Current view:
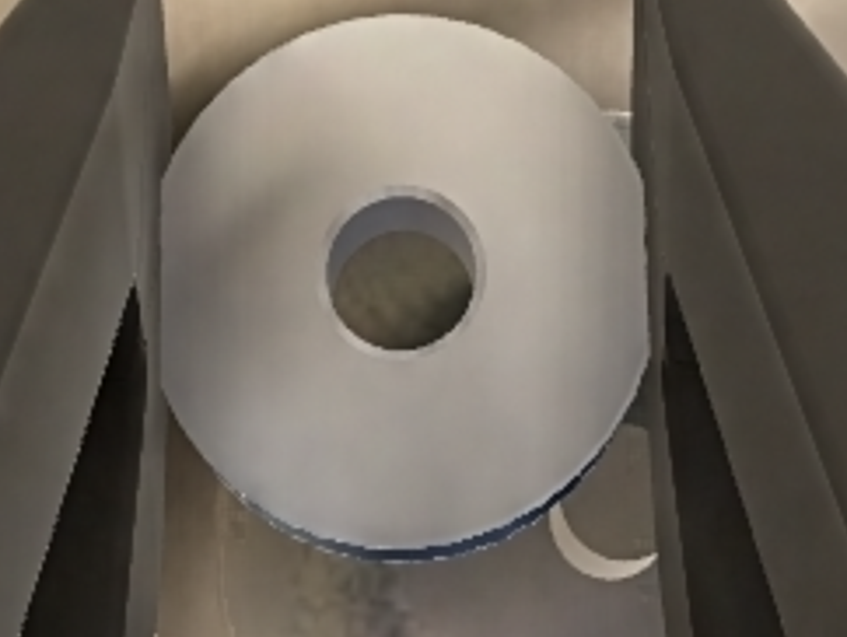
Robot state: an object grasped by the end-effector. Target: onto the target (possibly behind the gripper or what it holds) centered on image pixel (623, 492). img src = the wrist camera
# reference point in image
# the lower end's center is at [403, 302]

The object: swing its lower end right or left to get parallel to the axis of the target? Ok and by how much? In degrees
0 deg
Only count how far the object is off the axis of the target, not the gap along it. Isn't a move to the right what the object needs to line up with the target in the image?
Yes
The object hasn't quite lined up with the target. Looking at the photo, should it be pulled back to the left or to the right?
It should be pulled back to the right.
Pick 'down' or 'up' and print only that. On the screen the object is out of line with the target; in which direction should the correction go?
down
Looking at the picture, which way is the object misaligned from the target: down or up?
Up
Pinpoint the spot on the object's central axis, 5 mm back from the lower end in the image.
[402, 285]
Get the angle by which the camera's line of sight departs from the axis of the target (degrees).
6 deg
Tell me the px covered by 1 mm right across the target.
23.2
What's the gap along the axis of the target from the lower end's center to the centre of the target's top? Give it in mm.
Can't tell exactly when looking along the axis: roughly 0 to 12 mm. A look from the side would settle it.
